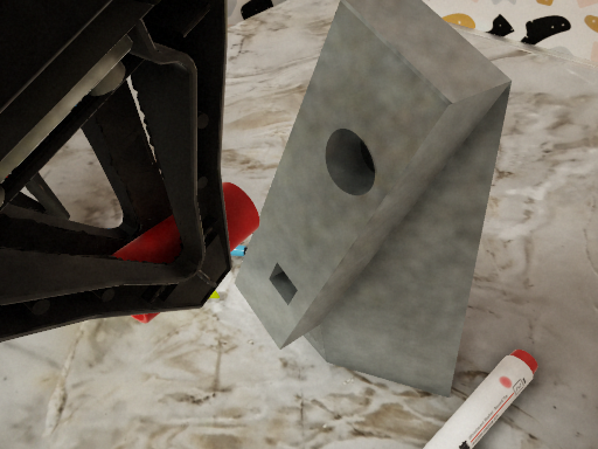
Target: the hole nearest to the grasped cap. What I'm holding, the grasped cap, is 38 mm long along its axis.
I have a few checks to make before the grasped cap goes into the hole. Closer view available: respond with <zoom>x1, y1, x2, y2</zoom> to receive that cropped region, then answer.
<zoom>50, 0, 390, 340</zoom>
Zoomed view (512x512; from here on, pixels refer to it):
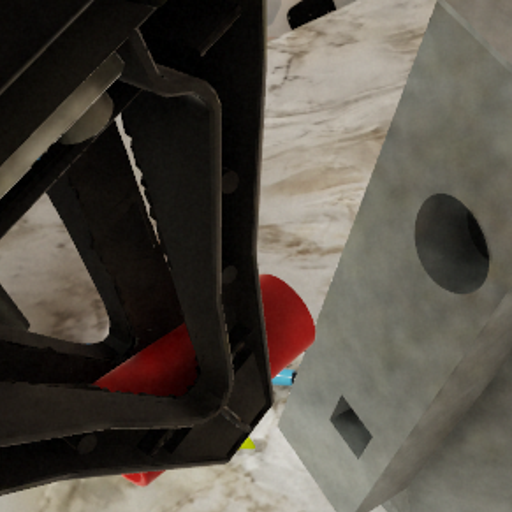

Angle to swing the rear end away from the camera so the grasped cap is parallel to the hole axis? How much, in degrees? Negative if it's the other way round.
3

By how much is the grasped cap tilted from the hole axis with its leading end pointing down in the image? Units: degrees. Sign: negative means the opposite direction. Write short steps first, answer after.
Leading end at (284, 311)
20 mm back along its center line: (197, 376)
If it were straight, that would be at (181, 353)
The difference has a component of 27.1 px down in the image
At about 6.17 px/mm, that's 27.1 / 6.17 = 4.4 mm
Its rear end leans asin(4.4 / 20) = 13° that way, so its leading end points up in the image
=> -13

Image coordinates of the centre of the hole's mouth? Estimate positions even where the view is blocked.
(449, 245)

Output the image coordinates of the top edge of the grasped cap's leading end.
(259, 274)

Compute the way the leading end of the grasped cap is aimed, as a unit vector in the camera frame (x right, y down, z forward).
[0.64, -0.55, 0.54]

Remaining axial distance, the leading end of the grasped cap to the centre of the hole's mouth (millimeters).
38.2 mm

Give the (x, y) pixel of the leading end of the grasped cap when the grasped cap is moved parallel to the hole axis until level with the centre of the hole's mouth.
(438, 247)
